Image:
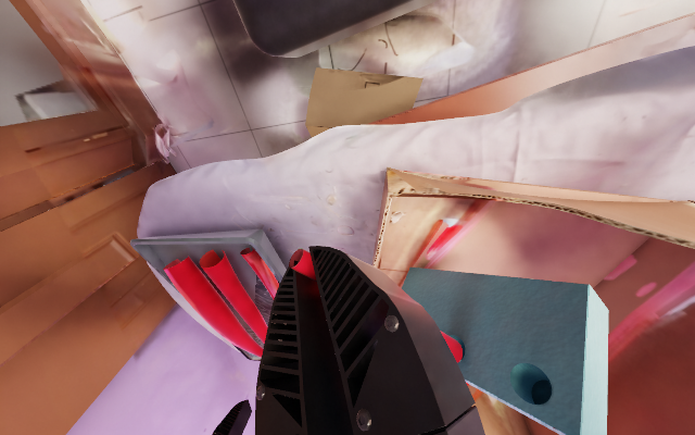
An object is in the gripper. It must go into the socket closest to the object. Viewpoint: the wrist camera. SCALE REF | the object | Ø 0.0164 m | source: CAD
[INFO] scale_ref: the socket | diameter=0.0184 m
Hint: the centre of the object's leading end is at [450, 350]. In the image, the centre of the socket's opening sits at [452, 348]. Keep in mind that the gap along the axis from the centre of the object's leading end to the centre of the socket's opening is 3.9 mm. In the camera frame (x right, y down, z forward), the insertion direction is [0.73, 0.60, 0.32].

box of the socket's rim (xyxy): [441, 335, 465, 363]
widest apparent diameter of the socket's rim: 28 px
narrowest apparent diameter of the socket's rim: 24 px
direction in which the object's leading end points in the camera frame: [0.69, 0.57, 0.45]
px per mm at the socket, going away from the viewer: 1.4
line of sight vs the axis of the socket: 34.5 degrees
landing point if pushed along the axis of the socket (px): [453, 353]
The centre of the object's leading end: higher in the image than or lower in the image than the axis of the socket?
lower
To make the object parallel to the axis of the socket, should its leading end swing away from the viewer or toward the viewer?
toward
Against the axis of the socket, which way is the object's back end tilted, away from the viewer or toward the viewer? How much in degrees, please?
toward, 7.8 degrees
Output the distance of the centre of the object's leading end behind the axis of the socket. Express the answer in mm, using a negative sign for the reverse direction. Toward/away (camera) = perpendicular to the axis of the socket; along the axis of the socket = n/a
-2
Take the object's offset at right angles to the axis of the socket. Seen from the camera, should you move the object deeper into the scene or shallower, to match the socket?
Deeper
